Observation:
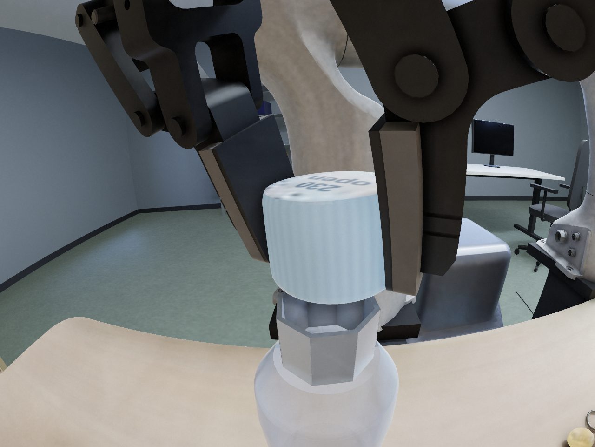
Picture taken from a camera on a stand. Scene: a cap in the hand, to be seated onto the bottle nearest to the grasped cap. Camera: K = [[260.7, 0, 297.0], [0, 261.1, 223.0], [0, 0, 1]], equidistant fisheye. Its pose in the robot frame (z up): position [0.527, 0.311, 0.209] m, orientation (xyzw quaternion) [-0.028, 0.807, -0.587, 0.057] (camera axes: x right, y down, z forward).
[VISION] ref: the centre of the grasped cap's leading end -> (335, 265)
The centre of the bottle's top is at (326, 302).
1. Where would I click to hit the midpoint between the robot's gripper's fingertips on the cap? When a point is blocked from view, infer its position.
(336, 236)
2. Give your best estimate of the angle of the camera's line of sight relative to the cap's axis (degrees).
60
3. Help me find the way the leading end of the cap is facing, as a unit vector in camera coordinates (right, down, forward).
[0.11, 0.93, 0.34]
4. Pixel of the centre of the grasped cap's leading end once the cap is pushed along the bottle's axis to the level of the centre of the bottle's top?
(335, 293)
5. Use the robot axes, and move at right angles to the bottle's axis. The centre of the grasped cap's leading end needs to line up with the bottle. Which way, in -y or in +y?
+y
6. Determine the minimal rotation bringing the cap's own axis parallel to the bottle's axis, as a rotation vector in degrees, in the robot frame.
[3, -3, 0]
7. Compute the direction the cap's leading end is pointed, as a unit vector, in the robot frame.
[-0.05, -0.05, -1.00]
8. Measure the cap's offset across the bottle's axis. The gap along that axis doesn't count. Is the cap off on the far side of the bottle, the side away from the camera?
Yes
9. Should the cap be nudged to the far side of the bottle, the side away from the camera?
No
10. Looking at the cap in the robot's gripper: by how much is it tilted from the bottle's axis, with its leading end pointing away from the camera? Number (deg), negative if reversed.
3
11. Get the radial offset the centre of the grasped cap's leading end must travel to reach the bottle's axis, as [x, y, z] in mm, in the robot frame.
[2.4, 4.3, 0.0]
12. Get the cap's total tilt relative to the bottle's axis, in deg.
4
